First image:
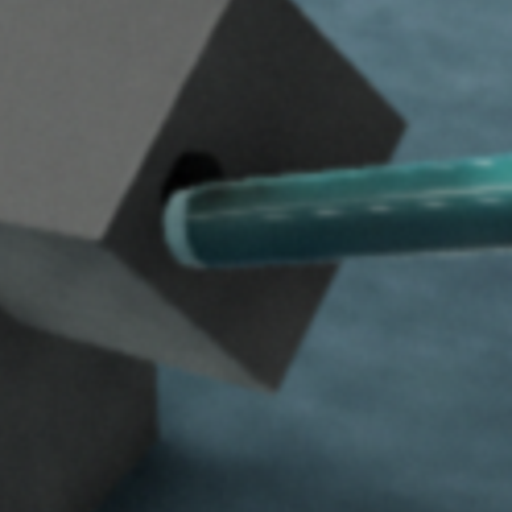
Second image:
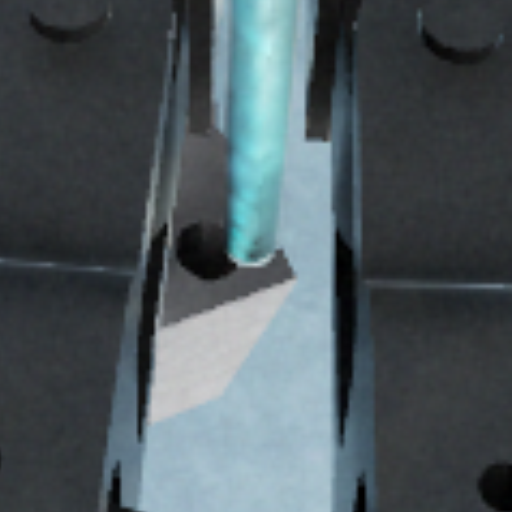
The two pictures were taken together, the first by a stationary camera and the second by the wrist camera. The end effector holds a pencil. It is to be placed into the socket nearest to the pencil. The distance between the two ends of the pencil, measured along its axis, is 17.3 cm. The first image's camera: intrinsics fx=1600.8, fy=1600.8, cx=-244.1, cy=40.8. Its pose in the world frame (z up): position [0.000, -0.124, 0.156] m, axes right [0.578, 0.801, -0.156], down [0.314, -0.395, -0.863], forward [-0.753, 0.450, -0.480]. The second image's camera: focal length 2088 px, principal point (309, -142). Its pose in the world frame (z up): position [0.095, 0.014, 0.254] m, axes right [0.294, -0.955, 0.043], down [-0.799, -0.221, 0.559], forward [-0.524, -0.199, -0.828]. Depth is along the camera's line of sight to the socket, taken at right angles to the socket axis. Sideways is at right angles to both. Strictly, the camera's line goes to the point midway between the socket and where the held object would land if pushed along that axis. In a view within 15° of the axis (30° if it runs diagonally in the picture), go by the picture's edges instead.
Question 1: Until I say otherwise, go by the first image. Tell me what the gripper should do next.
Swing the pencil's rear end 12° down in the image and 9° towards the camera, pivoting on its leading end. Move the pencil 3.1 mm up in the image and 3.5 mm away from the camera. Then slide it straight in.
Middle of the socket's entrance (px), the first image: (195, 194)
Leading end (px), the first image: (180, 228)
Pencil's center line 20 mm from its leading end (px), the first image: (401, 211)
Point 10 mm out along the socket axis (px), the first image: (284, 208)
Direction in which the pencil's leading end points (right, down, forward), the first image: [-0.65, 0.15, 0.75]
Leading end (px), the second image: (249, 244)
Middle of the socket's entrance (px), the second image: (207, 250)
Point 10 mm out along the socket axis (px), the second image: (229, 212)
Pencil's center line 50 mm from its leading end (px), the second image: (261, 51)
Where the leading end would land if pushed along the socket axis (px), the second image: (244, 252)
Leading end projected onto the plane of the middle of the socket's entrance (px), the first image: (161, 224)
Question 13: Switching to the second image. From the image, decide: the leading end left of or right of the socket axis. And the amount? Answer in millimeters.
Right, 4.0 mm
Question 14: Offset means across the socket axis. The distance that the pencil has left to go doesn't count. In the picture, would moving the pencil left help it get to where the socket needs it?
Yes
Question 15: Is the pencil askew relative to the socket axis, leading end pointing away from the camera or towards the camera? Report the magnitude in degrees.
Away, 11°
